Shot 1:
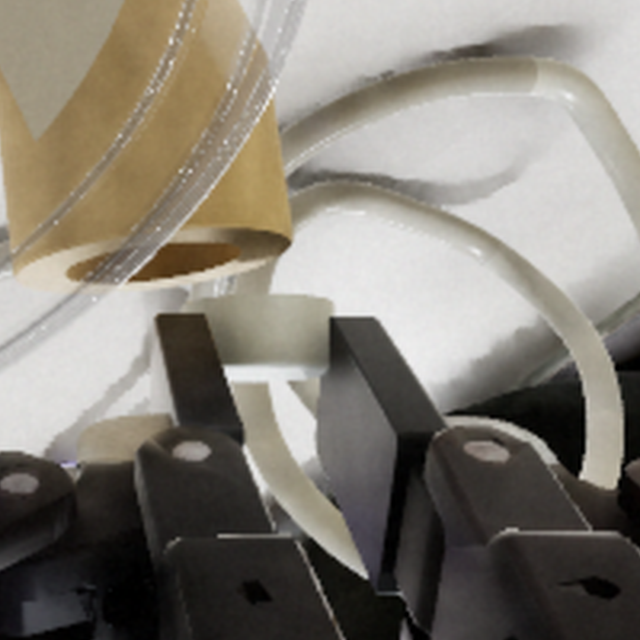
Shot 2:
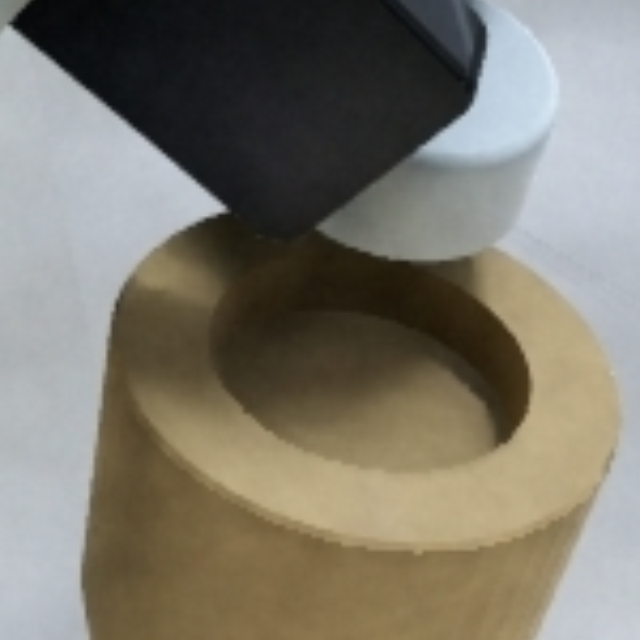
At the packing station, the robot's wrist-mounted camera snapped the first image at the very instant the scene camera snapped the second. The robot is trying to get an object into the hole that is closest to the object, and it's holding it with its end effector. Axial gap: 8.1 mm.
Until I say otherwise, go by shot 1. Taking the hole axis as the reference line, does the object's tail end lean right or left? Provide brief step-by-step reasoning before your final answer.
Leading end at (257, 305)
10 mm back along its center line: (258, 374)
If it were straight, that would be at (266, 373)
The difference has a component of 8.2 px left
At about 7.04 px/mm, that's 8.2 / 7.04 = 1.2 mm
Its tail end leans asin(1.2 / 10) = 7° that way, so its leading end points right
So: Left

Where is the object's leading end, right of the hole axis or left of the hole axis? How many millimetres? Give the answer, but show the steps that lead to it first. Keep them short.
Leading end at (257, 305), hole at (152, 264)
Gap along the axis ≈ 8.1 mm
Pushed straight in, it lands at (250, 251)
Its miss has a component of 98.1 px right
Scale that way ≈ 6.88 px/mm
Offset = 98.1 / 6.88 = 14.3 mm
So: Right, 14.3 mm
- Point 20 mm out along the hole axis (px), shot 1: (169, 398)
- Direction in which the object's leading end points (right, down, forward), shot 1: [0.00, -0.99, 0.12]
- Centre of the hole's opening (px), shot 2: (371, 356)
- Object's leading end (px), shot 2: (396, 164)
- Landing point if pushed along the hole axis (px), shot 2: (375, 247)

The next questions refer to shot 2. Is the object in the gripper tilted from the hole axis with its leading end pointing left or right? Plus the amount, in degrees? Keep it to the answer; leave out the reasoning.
Left, 1°
